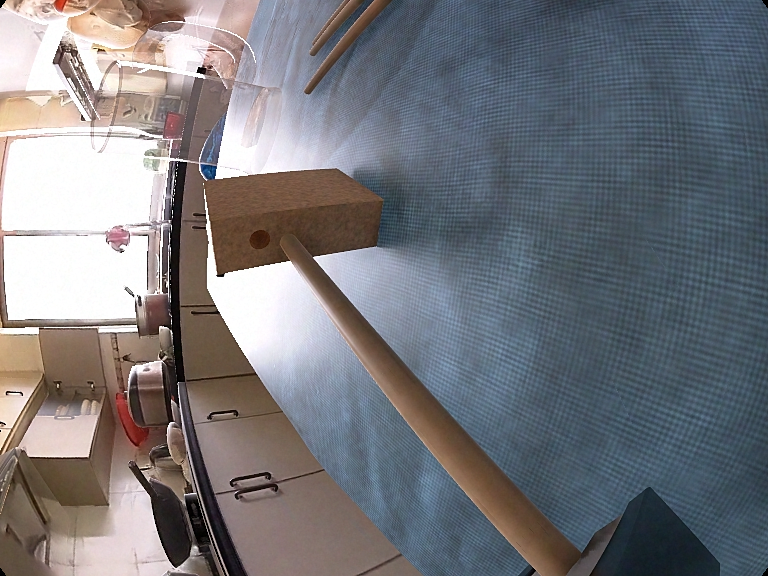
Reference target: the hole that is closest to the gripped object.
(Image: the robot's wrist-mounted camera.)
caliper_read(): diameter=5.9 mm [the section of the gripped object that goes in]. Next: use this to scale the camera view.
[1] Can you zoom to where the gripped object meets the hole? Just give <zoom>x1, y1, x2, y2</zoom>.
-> <zoom>240, 180, 340, 280</zoom>
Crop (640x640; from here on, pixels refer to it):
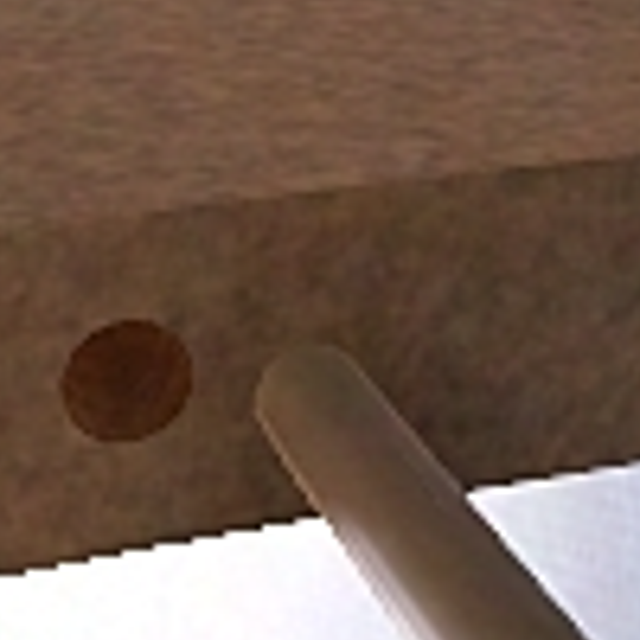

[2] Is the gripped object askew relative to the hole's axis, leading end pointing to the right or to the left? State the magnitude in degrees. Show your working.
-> Leading end at [303, 388]
10 mm back along its center line: [381, 493]
If it were straight, that would be at [369, 492]
The difference has a component of 10.0 px to the right
At about 23.56 px/mm, that's 10.0 / 23.56 = 0.4 mm
Its back end leans asin(0.4 / 10) = 2° that way, so its leading end points to the left
Final answer: Left, 2°
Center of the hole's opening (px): [127, 382]
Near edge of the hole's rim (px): [96, 329]
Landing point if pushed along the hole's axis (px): [265, 328]
